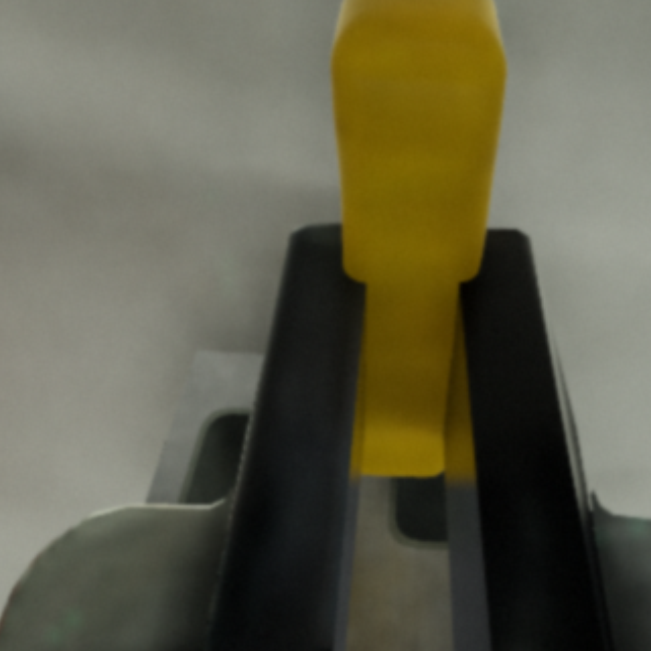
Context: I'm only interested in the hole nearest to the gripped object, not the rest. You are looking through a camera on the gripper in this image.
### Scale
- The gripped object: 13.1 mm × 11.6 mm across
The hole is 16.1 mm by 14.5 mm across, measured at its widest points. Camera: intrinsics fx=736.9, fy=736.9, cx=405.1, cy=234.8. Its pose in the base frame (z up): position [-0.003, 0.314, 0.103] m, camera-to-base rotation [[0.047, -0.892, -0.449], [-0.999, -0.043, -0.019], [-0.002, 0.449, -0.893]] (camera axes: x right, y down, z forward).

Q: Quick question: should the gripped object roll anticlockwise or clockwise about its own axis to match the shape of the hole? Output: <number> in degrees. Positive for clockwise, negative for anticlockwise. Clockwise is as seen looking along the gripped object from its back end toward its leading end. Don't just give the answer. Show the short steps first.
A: Across its leading end, its midline runs from (354, 433) to (443, 438)
Matched to the hole, that would run from (354, 434) to (443, 438)
So it's rolled about 0°
Final answer: 0
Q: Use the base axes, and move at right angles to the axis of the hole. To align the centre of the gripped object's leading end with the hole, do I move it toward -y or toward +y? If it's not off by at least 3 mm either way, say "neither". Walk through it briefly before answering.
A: Move to the right ≈ 7.4 mm, along [-0.02, -0.99, 0.11]
Move away from the viewer ≈ 0.8 mm, along [0.21, -0.11, -0.97]
y: 7.4 × -0.99 + 0.8 × -0.11 = -7.4 mm
Final answer: -y
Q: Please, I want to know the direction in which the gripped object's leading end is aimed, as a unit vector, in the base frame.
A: [-0.96, -0.02, -0.28]
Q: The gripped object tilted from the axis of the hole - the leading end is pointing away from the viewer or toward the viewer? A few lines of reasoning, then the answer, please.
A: If it were straight, the gripped object would be seen about 36° from end-on
It's seen about 32° from end-on
Its back end leans 36 - 32 = 4° toward the viewer, so its leading end points away from the viewer
Final answer: away
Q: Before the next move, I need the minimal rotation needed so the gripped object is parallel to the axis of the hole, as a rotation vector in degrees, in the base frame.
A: [0, 4, -1]
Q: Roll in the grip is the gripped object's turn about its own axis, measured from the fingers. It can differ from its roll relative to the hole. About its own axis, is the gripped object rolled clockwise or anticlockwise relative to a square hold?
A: clockwise
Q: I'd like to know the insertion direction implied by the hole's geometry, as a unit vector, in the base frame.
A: [-0.98, 0.00, -0.21]
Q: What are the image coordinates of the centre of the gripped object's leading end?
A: (398, 436)
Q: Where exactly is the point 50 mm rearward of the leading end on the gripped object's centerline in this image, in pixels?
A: (415, 28)
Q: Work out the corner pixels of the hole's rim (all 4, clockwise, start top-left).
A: (400, 421), (512, 428), (523, 547), (394, 539)
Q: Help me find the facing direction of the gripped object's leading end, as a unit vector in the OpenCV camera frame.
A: [-0.03, 0.73, 0.68]
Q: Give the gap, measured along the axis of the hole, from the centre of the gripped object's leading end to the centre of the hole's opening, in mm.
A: 8.2 mm
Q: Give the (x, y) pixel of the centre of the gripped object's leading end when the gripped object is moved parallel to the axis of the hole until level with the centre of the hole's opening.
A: (396, 477)
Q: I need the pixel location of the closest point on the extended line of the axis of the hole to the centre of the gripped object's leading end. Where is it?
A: (464, 438)
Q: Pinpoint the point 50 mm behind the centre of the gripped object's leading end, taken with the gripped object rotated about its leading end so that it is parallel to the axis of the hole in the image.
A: (426, 7)
